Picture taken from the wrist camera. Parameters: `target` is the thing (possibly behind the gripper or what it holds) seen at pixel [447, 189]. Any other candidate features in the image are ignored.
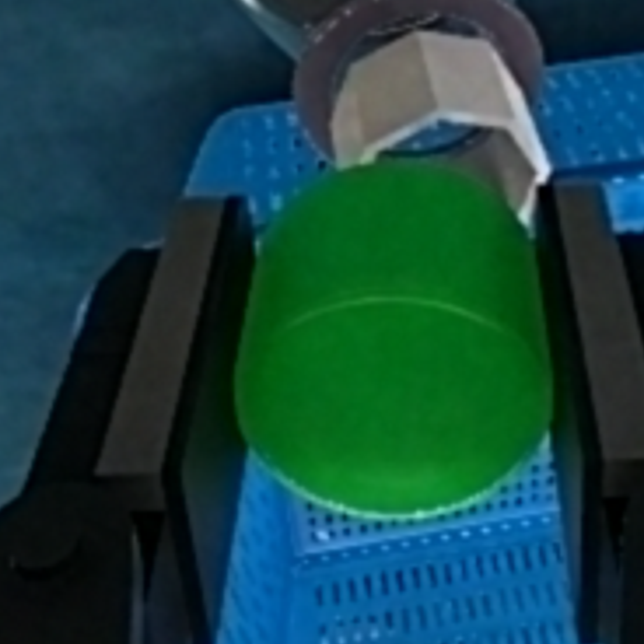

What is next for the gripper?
Tilt the held cap's tail end 8 deg right and 9 deg away from the camera, pivoting on its leading end. Shift the held cap 7.9 mm right and 4.5 mm away from the camera. Then push it straight on.
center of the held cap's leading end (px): (397, 278)
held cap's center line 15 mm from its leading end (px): (393, 381)
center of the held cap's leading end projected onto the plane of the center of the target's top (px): (377, 178)
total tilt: 12 deg
